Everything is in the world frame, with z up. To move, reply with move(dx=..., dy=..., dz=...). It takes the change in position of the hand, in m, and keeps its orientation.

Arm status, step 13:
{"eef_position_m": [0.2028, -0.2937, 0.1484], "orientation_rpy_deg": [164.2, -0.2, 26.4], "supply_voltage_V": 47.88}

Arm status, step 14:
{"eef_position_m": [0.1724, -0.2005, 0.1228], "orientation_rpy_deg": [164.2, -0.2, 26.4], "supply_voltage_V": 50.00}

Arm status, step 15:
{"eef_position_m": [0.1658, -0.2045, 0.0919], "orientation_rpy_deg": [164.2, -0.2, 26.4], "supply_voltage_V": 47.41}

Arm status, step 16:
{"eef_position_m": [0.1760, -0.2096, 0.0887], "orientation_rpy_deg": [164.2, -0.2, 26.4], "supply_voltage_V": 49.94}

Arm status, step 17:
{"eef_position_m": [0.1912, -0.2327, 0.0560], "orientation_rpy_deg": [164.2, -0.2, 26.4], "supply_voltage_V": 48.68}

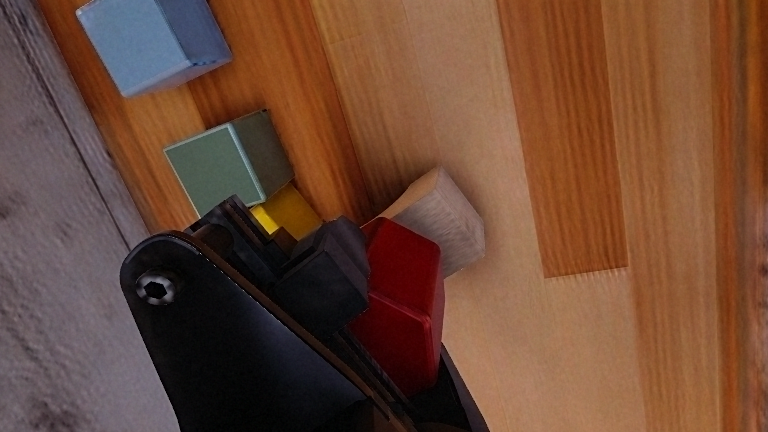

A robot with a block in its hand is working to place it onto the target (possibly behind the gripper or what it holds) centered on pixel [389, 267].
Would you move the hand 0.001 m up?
move(dx=0.0000, dy=0.0000, dz=0.0010)
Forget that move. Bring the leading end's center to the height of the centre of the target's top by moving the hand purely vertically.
move(dx=0.0000, dy=0.0000, dz=-0.0077)
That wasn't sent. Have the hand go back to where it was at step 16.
move(dx=-0.0152, dy=0.0231, dz=0.0327)
